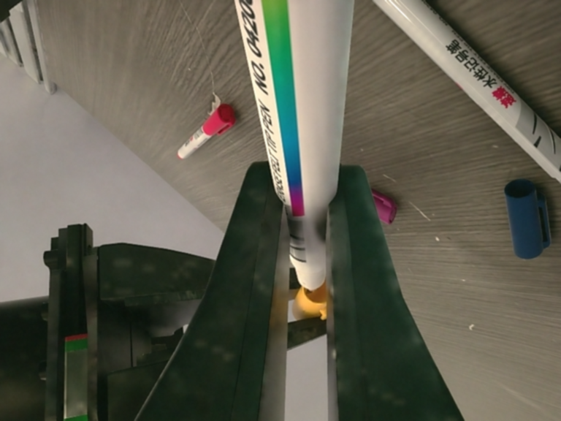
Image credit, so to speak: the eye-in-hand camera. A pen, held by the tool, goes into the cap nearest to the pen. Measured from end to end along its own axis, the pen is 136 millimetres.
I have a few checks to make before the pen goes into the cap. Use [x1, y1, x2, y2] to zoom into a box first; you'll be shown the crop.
[260, 220, 360, 320]
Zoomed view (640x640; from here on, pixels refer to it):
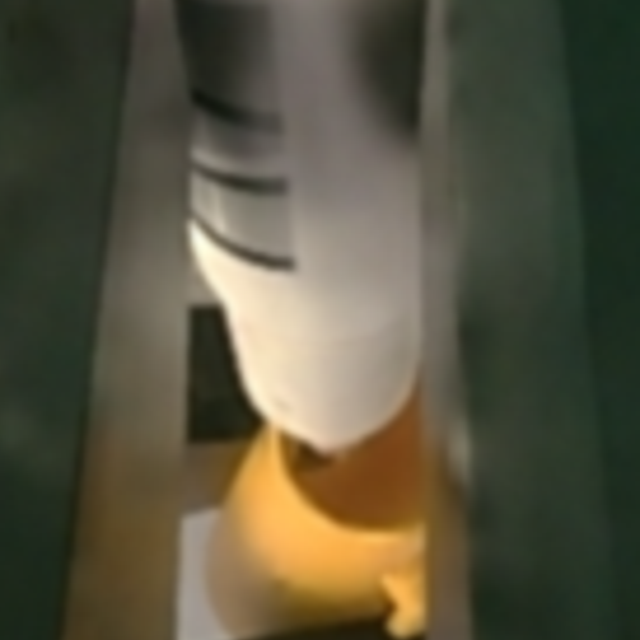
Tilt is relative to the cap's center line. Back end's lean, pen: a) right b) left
b
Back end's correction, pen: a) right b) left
a
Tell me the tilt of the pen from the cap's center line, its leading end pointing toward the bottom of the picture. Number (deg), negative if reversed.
1
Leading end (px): (334, 438)
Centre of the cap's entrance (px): (376, 436)
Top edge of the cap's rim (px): (373, 349)
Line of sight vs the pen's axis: 13°
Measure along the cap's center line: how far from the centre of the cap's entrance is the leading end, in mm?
Can't tell exactly from nearly end-on: about 0 to 5 mm. A side view would settle it.
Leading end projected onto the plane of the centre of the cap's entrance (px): (331, 443)
